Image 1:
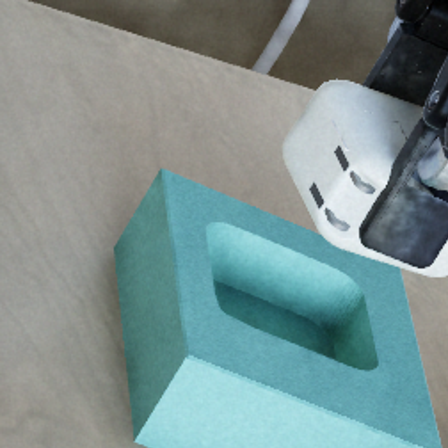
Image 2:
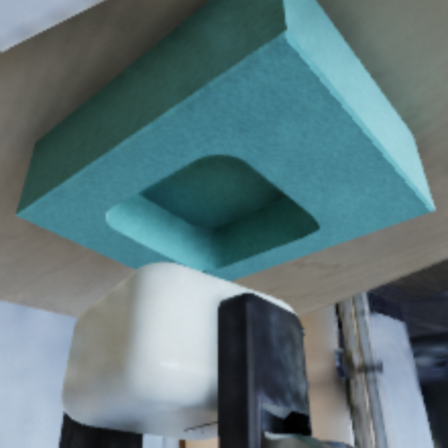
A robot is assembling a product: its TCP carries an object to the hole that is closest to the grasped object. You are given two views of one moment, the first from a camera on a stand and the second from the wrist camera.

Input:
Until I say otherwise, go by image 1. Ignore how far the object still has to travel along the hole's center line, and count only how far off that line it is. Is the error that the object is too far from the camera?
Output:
Yes

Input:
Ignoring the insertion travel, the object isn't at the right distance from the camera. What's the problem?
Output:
It's too far from the camera.

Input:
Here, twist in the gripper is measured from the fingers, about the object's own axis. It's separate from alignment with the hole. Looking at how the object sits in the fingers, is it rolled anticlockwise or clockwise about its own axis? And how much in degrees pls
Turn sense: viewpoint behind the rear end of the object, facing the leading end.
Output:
13.6° anticlockwise

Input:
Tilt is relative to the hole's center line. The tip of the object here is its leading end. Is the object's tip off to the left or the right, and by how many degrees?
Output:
The left, 2.1°

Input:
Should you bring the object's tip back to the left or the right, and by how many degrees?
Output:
The right, 2.1°

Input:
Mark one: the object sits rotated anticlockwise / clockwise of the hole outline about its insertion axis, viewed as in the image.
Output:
anticlockwise

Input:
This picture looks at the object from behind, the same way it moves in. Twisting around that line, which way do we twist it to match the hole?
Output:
Clockwise.

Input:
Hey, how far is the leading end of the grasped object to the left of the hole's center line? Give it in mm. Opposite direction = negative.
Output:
-4.7

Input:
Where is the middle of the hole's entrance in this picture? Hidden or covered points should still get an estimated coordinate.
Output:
(291, 295)

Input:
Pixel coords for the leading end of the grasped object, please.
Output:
(359, 219)

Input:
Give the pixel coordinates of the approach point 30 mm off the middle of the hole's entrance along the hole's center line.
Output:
(346, 208)

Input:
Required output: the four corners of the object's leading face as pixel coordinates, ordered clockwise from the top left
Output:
(275, 153), (395, 193), (443, 286), (321, 247)

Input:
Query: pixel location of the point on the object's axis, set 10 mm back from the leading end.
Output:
(379, 191)

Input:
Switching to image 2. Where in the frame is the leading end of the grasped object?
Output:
(184, 305)

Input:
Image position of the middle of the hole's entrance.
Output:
(211, 223)

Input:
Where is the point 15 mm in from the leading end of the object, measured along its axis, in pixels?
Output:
(181, 363)

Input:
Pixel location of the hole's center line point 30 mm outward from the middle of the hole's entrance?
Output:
(210, 321)

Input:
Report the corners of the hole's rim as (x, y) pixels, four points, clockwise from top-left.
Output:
(92, 218), (223, 144), (328, 228), (203, 274)

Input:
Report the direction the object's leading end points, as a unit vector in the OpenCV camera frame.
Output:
[0.03, -0.83, 0.56]

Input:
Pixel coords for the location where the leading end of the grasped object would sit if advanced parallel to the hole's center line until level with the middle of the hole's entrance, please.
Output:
(187, 218)

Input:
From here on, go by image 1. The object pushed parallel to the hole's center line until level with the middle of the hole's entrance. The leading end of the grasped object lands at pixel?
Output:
(311, 296)

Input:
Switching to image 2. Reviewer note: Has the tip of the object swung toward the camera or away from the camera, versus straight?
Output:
The tip has swung 1.9° away from the camera.

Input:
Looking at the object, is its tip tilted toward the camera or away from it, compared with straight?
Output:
away
